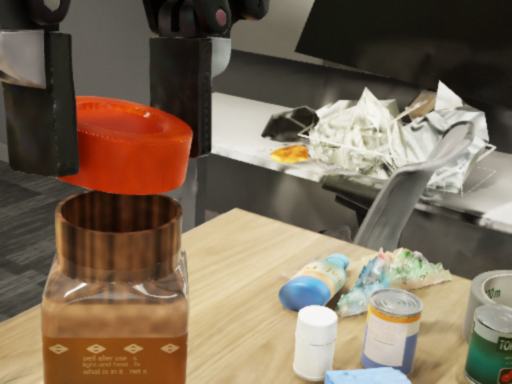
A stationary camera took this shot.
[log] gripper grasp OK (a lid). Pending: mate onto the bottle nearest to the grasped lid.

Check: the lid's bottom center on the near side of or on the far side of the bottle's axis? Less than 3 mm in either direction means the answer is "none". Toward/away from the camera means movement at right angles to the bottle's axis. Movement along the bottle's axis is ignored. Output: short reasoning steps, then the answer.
Bottom at [111, 165], bottle at [119, 209]
Gap along the axis ≈ 12.2 mm
Pushed straight on, it lands at [111, 203]
Its miss has a component of 5.7 px to the far side
Scale that way ≈ 1.25 px/mm
Offset = 5.7 / 1.25 = 4.6 mm
=> far side
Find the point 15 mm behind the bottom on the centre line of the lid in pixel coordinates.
[118, 118]
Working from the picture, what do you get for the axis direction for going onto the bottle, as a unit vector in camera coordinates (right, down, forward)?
[-0.07, 0.93, 0.35]
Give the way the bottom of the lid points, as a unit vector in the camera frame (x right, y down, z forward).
[-0.22, 0.92, 0.33]
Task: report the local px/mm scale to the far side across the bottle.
1.3
